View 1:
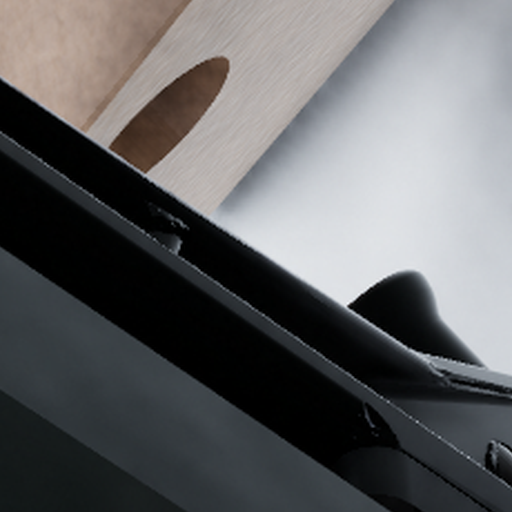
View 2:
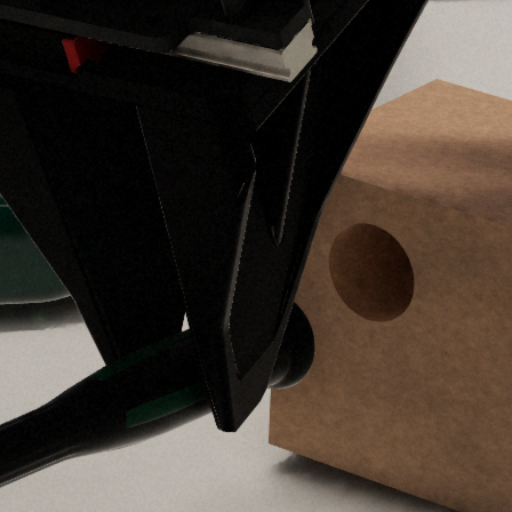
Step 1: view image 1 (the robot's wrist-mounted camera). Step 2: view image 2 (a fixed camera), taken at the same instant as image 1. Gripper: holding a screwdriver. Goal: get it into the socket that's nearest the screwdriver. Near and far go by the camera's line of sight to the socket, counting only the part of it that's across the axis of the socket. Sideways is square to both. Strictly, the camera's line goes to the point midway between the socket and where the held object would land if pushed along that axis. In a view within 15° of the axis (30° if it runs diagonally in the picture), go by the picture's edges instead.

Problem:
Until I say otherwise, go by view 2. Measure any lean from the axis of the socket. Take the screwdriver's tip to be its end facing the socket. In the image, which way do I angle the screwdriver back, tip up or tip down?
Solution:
Tip up
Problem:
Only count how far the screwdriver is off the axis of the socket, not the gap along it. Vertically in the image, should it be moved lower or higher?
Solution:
Higher
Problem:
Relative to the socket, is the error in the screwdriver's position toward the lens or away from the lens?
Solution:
Away from the lens
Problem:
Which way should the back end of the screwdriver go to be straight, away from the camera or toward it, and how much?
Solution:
Away from the camera, 3 degrees.
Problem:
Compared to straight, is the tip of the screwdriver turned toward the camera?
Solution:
No
